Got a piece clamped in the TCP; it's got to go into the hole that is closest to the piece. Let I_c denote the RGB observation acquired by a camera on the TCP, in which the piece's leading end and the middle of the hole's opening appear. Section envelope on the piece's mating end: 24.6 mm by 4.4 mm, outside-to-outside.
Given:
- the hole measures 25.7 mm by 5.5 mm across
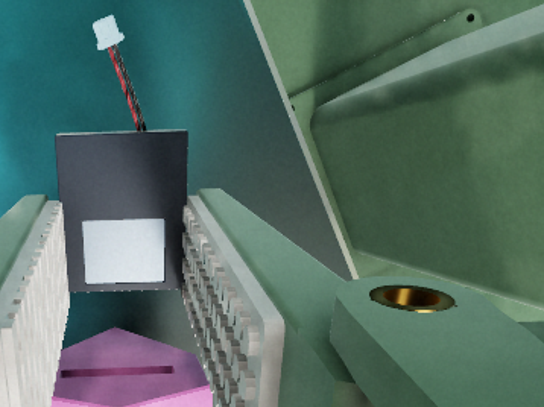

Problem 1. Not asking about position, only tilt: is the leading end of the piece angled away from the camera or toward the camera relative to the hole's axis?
away
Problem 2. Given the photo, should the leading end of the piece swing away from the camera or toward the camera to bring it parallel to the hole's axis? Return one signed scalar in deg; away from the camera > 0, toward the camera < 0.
-8.6
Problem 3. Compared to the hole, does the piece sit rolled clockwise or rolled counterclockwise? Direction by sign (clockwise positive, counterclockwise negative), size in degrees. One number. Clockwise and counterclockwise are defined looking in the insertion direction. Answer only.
1.6
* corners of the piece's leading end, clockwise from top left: (67, 285), (182, 282), (184, 289), (65, 292)
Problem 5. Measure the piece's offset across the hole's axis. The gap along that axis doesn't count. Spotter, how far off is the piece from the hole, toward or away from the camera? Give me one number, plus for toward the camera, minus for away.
+3.3 mm
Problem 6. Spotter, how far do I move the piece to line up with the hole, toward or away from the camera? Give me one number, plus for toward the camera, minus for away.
-3.3 mm
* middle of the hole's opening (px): (117, 371)
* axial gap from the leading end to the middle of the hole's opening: 0.0196 m
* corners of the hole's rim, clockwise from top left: (61, 370), (173, 365), (175, 373), (59, 377)
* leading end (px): (125, 287)
